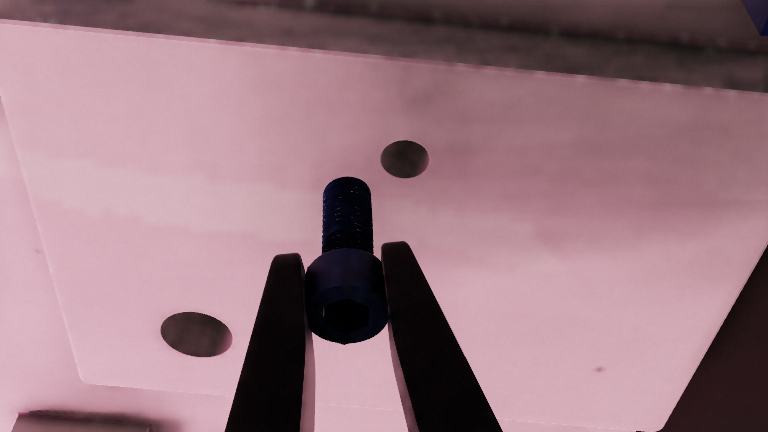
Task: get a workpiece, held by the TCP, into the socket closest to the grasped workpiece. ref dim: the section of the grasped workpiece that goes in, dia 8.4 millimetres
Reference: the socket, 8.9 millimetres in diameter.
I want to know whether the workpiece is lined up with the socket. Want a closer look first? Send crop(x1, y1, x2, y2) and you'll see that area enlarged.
crop(170, 60, 510, 400)
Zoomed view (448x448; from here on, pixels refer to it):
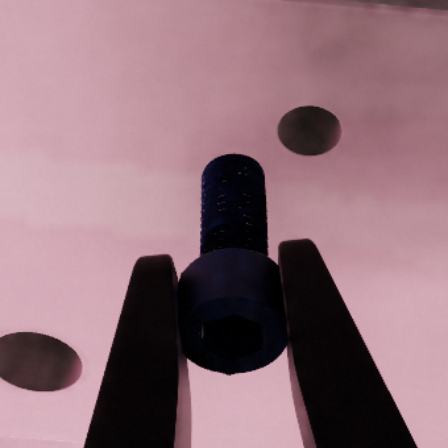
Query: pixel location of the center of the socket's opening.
(309,131)
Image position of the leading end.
(233,175)
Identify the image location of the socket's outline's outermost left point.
(278,129)
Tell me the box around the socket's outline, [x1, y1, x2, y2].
[278, 106, 340, 155]
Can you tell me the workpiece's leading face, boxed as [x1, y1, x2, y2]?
[201, 150, 264, 199]
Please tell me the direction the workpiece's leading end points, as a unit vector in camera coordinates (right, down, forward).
[-0.04, -0.65, 0.76]
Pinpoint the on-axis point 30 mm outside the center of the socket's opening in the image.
(303,286)
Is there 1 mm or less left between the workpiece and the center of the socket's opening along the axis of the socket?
No
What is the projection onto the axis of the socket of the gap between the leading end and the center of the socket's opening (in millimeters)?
15
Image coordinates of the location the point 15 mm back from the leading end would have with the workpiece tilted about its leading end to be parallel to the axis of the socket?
(223,258)
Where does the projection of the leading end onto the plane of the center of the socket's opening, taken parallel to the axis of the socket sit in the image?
(241,105)
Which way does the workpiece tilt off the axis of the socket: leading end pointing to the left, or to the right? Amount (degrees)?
4° left
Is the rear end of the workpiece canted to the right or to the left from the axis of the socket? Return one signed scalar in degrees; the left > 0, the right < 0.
-4
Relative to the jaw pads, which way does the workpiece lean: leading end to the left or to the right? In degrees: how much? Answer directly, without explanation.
4° right
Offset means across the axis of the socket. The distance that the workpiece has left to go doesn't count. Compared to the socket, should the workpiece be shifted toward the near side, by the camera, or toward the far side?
Toward the far side, 4 mm.
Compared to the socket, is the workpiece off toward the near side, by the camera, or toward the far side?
Toward the near side, 4 mm.
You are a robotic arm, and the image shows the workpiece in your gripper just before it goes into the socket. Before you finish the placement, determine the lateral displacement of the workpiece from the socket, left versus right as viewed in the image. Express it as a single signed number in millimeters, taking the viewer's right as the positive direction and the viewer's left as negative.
-10 mm
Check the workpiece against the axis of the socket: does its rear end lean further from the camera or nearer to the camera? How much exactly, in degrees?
3° nearer
